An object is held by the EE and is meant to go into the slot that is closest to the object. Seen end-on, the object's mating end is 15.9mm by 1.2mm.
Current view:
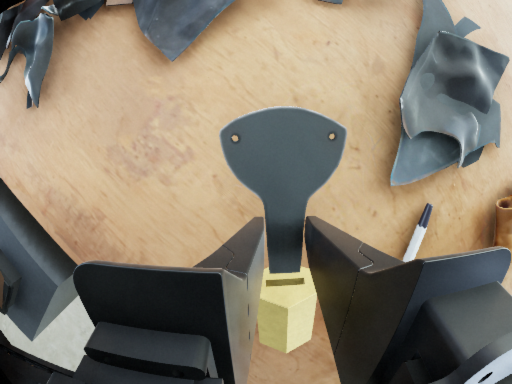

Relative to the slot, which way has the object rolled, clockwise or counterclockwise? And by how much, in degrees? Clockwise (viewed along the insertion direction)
clockwise, 0.8°
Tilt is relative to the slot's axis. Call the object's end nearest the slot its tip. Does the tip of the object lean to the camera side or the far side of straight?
It leans to the camera side, by 4.6°.
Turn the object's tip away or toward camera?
away
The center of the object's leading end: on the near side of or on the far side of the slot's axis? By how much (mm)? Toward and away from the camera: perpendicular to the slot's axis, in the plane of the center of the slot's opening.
near side, 4.7 mm
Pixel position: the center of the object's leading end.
(284, 272)
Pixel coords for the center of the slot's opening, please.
(285, 282)
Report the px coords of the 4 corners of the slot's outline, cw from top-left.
(265, 280), (303, 277), (305, 284), (265, 286)
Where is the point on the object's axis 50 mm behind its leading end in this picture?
(284, 167)
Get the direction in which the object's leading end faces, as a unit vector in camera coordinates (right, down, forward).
[0.05, 0.94, 0.35]
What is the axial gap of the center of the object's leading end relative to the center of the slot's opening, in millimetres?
11.0 mm
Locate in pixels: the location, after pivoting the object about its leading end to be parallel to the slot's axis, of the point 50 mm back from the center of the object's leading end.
(283, 170)
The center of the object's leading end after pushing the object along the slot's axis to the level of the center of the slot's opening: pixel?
(284, 288)
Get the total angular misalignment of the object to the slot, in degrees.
4.6°
